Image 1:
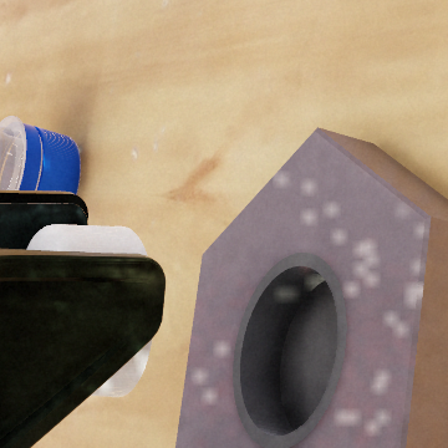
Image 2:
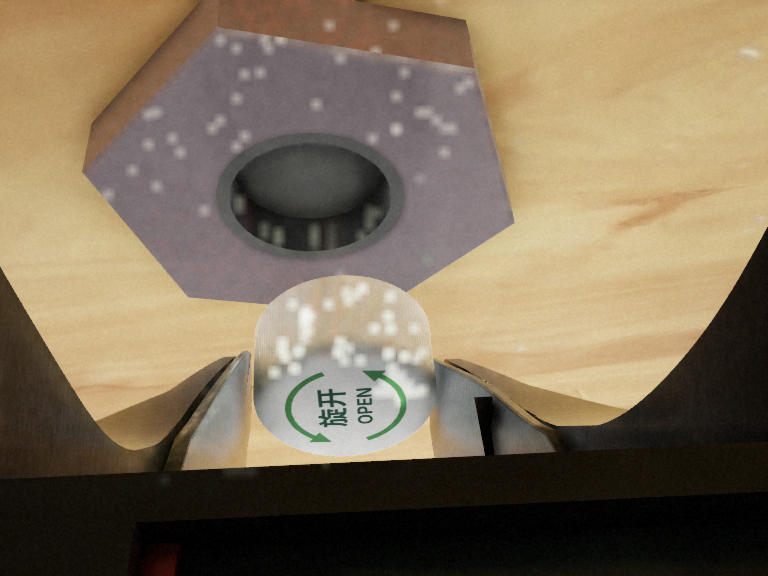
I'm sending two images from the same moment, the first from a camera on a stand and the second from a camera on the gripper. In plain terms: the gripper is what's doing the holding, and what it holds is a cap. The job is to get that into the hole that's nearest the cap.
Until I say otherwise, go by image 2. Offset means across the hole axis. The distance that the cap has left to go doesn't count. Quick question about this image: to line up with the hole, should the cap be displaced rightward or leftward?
It should be displaced leftward.
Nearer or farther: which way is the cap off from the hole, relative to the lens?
Nearer
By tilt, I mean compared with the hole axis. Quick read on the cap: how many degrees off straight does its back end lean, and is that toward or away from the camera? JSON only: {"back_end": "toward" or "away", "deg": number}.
{"back_end": "toward", "deg": 10}
